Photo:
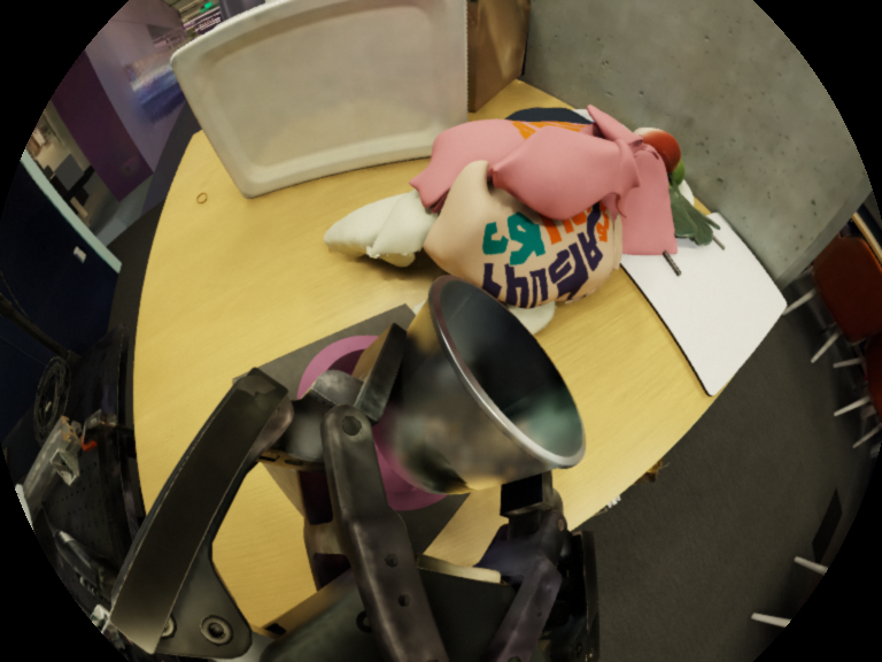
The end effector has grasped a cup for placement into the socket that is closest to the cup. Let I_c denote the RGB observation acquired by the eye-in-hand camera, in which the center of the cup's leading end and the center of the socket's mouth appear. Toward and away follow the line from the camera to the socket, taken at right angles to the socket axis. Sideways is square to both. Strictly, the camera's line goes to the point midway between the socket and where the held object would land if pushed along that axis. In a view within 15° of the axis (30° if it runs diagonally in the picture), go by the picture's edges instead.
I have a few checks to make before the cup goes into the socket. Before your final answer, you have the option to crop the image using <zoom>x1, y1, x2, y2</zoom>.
<zoom>210, 240, 590, 620</zoom>
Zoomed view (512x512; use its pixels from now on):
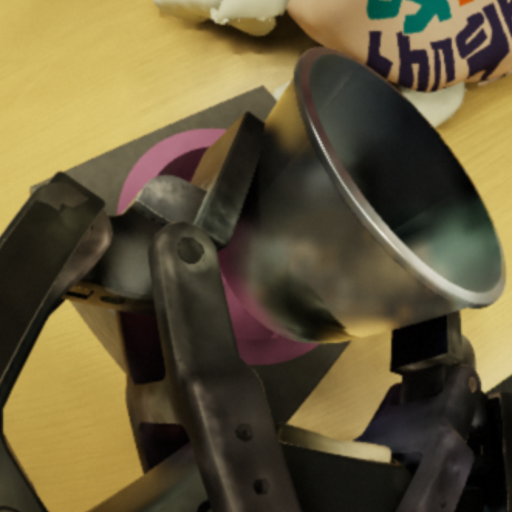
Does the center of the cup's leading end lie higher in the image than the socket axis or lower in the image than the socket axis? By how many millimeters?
lower, 14.7 mm
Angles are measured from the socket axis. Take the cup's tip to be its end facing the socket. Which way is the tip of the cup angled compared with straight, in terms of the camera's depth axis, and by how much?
Toward the camera, 13°
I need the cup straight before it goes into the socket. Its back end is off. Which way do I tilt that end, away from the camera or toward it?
Toward the camera.
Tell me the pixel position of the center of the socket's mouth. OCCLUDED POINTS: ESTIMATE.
[247, 234]
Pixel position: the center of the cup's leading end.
[288, 259]
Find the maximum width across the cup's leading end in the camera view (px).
179 px
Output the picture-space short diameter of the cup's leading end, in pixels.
116 px
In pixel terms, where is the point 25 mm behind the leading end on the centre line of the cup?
[343, 219]
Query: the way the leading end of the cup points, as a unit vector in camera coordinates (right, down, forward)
[-0.66, 0.62, 0.42]
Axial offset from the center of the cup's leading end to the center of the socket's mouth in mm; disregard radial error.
10.4 mm
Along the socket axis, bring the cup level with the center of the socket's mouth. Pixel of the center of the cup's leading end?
[272, 270]
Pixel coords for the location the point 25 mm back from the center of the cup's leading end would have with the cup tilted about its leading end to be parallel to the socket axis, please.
[332, 225]
